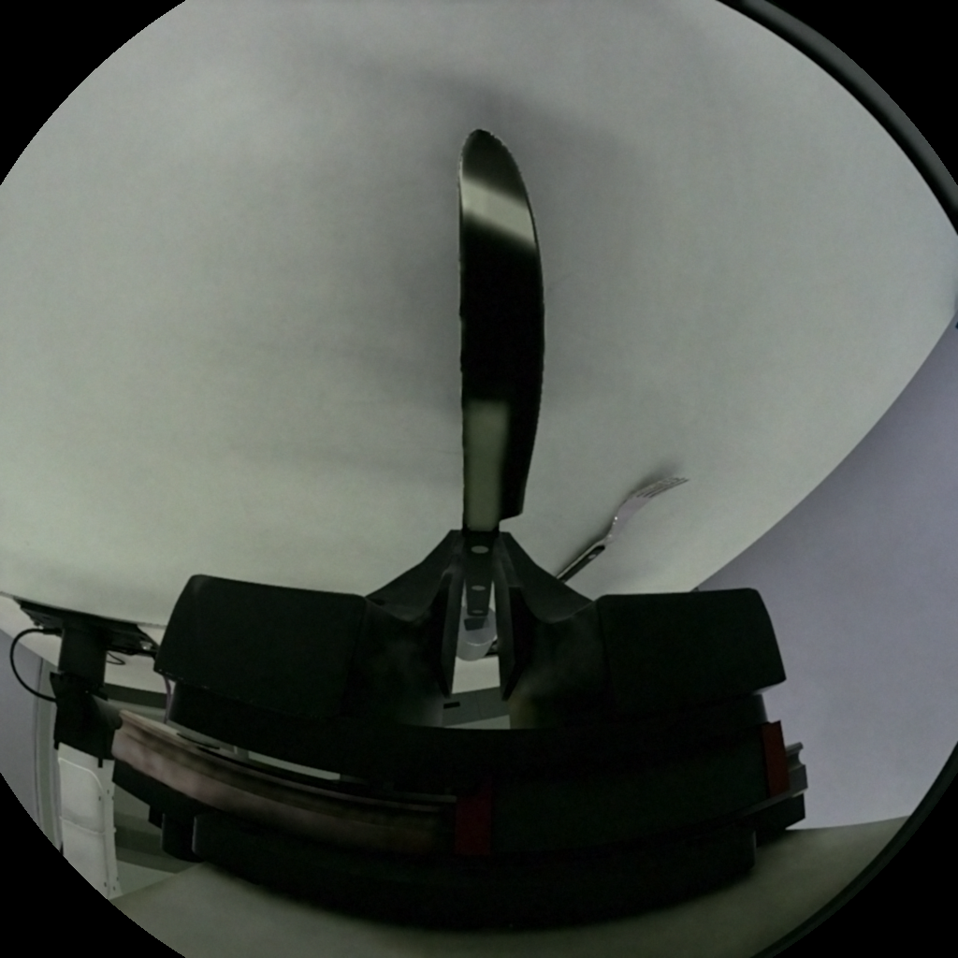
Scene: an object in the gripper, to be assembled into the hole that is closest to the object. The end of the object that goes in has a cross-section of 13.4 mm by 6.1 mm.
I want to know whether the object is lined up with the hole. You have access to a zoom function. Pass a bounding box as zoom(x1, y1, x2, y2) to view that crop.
zoom(420, 560, 520, 660)
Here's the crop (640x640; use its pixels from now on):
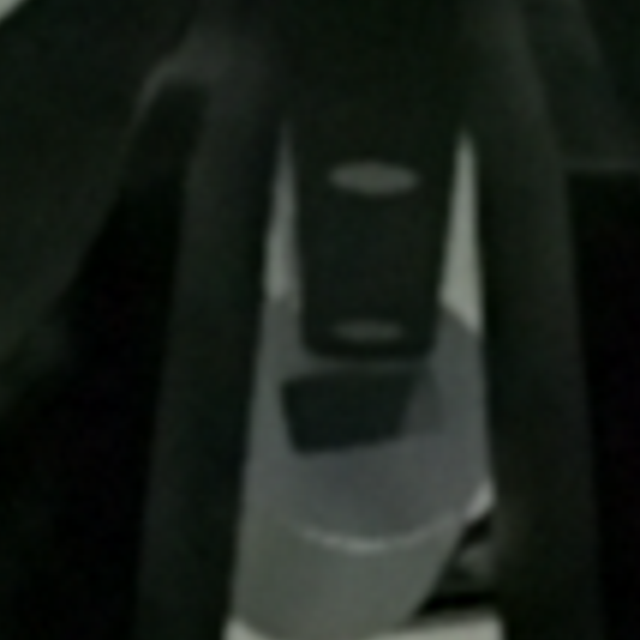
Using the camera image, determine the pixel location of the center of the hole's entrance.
[362, 406]
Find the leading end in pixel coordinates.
[367, 337]
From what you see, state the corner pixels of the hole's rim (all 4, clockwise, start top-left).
[274, 378], [430, 353], [449, 432], [291, 458]
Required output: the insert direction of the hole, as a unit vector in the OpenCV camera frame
[-0.12, 0.64, 0.76]
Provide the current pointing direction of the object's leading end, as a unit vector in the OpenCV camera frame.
[-0.02, 0.56, 0.83]
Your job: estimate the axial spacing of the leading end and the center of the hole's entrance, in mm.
2.2
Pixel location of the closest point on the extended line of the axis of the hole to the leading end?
[364, 398]
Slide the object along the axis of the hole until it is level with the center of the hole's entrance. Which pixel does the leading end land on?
[365, 345]
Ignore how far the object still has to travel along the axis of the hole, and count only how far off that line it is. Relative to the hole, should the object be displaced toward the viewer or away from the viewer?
Toward the viewer
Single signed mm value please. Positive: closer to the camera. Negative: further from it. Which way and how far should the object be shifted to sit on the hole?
6.1
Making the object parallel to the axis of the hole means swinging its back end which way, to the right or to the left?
right
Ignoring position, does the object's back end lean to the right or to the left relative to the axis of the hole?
left
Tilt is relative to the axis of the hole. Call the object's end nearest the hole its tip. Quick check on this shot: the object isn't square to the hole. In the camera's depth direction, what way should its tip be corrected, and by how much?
Toward the camera, 8°
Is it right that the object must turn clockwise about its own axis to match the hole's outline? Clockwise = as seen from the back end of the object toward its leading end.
no
